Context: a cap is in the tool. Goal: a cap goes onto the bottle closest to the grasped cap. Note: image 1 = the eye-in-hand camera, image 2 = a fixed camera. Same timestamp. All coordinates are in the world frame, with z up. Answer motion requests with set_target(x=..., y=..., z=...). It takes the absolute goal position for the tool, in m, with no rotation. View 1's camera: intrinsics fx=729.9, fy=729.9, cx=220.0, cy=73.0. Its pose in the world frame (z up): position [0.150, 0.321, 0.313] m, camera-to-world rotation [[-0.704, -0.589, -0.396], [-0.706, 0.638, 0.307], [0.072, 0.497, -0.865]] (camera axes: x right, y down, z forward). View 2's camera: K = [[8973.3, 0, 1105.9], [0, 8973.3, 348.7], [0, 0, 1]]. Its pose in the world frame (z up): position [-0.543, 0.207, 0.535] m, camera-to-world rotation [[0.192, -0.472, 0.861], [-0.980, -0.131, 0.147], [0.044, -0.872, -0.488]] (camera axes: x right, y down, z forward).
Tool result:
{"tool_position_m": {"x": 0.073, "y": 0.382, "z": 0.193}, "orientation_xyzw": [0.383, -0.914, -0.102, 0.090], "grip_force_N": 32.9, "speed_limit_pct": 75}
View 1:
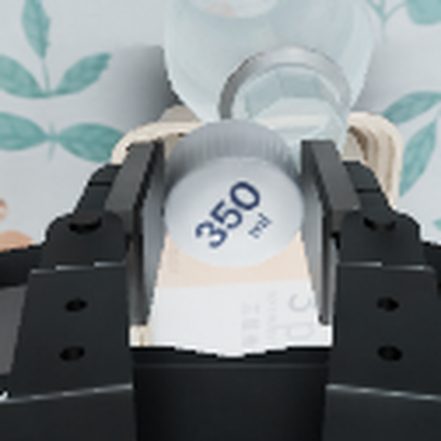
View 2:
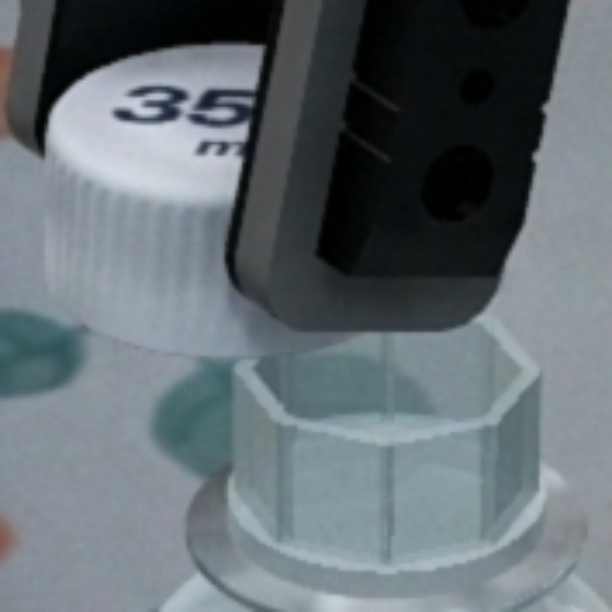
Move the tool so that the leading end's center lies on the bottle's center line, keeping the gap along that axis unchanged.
set_target(x=0.067, y=0.367, z=0.193)
